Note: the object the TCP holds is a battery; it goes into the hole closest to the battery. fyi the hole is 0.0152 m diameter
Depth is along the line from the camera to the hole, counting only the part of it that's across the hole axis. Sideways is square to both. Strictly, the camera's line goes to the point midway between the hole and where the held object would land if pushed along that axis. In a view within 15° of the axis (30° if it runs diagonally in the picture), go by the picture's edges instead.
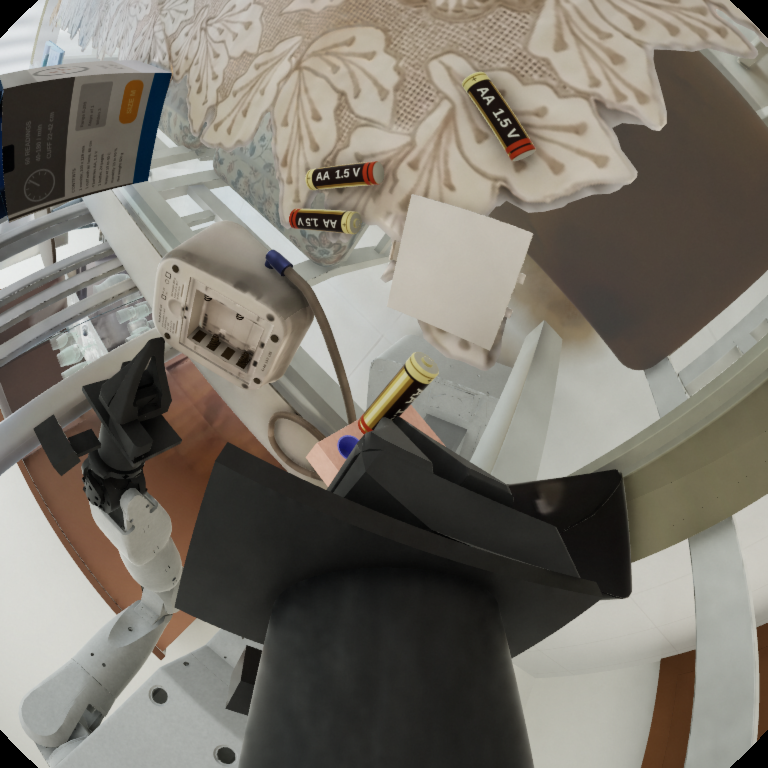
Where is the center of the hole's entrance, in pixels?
[351, 448]

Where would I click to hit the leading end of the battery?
[369, 428]

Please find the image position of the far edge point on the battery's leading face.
[375, 422]

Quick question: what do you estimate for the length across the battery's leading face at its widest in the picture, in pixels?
28 px

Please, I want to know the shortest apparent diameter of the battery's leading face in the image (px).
18 px

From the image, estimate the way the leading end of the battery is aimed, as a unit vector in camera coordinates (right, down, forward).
[-0.53, 0.65, 0.55]

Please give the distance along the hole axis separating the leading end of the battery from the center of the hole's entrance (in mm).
29.9 mm

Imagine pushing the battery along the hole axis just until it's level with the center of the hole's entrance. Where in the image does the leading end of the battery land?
[344, 454]

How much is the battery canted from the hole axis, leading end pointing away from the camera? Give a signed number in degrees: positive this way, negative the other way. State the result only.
-7.2

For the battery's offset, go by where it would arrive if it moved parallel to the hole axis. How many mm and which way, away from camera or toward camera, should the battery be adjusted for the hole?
6.3 mm away from the camera.
